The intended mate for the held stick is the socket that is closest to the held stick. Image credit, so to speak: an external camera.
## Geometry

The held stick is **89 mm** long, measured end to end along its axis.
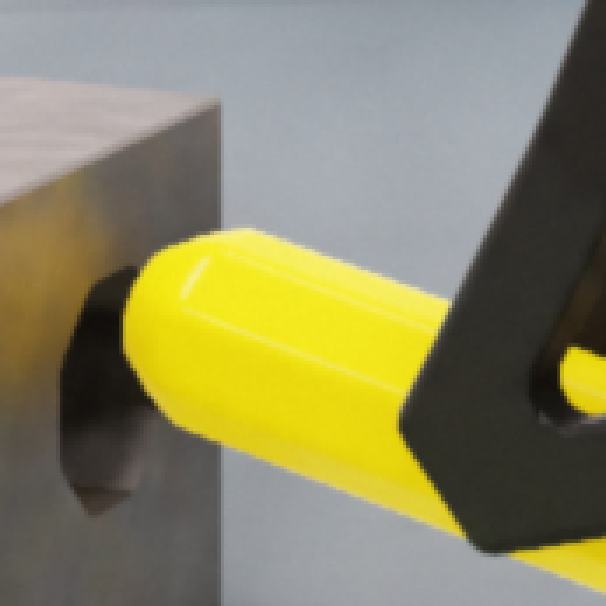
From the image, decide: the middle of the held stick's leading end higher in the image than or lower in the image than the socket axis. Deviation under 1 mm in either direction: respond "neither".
Higher
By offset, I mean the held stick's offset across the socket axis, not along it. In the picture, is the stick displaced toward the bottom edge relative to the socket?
No
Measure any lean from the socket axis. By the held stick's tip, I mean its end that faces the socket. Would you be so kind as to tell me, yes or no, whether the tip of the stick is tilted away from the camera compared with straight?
Yes
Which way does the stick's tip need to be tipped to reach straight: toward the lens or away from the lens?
Toward the lens, by 3°.
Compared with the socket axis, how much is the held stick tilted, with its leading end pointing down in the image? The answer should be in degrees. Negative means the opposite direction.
-13
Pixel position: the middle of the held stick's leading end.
(154, 304)
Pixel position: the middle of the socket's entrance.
(112, 391)
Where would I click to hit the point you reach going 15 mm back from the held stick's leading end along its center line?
(294, 357)
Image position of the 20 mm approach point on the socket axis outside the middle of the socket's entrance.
(313, 415)
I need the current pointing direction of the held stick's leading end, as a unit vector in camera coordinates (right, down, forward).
[-0.84, -0.31, 0.44]
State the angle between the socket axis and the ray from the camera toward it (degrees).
65
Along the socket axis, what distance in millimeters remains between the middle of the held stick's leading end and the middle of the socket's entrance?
4.2 mm
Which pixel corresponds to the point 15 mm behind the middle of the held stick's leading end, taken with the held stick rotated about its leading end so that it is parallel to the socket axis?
(306, 321)
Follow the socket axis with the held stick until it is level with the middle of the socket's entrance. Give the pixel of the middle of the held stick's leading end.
(112, 299)
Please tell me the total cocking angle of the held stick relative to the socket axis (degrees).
13
